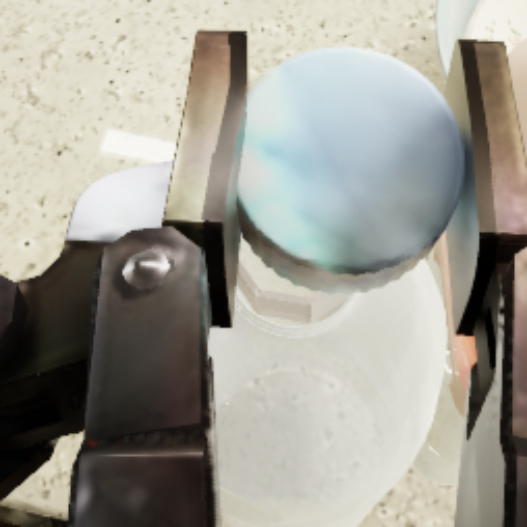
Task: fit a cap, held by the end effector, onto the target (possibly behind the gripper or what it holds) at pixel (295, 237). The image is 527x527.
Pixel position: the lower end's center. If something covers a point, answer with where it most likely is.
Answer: [339, 185]
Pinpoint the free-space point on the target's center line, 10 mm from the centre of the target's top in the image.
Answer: [295, 215]
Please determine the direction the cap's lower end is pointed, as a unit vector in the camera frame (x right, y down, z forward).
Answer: [-0.01, 0.35, 0.94]
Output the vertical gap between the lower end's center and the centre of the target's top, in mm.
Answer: 36.0
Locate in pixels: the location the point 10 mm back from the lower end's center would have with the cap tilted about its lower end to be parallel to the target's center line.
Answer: [343, 152]
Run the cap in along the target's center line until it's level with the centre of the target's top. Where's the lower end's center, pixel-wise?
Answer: [329, 271]
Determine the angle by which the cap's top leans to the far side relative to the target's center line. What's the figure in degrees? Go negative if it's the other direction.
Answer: -9
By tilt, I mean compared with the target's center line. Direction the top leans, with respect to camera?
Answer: Toward the camera.
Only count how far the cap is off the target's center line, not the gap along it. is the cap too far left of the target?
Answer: no
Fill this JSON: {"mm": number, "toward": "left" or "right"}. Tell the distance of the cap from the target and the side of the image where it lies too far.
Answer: {"mm": 6.7, "toward": "right"}
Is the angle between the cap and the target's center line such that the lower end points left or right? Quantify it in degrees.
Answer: 1 deg left
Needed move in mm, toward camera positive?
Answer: -6.3 mm
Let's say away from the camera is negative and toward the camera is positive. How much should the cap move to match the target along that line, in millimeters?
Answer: -6.3 mm
